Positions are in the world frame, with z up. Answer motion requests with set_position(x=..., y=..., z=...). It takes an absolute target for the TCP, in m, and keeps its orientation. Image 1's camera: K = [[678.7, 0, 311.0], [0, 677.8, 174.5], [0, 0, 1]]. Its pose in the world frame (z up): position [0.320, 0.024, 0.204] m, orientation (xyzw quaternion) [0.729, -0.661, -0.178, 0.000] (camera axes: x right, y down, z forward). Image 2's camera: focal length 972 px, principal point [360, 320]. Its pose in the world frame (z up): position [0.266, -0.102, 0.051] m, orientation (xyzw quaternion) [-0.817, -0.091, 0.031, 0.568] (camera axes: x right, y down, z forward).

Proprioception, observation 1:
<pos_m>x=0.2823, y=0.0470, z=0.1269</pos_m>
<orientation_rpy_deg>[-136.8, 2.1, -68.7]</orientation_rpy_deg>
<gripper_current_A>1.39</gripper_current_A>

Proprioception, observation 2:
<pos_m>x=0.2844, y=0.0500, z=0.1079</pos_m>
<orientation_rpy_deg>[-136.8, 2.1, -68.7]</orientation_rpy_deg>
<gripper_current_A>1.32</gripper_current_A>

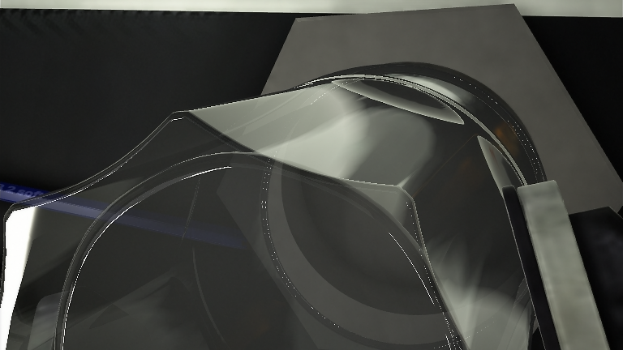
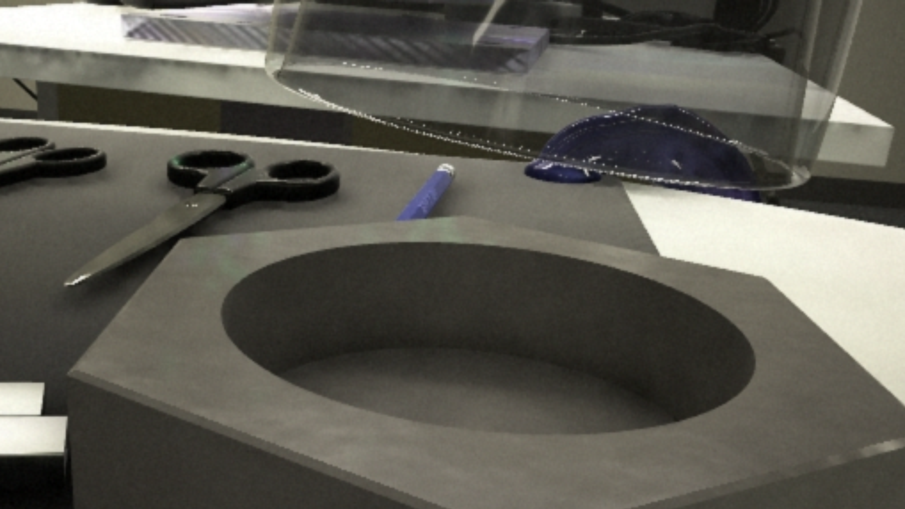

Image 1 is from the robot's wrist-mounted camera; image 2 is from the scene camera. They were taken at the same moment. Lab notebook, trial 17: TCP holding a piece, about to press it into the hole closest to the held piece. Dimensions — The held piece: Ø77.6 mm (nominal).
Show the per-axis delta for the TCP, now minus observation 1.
x=0.0021, y=0.0030, z=-0.0190
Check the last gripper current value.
1.32 A
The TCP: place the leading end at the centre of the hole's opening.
set_position(x=0.2805, y=0.0512, z=0.0765)
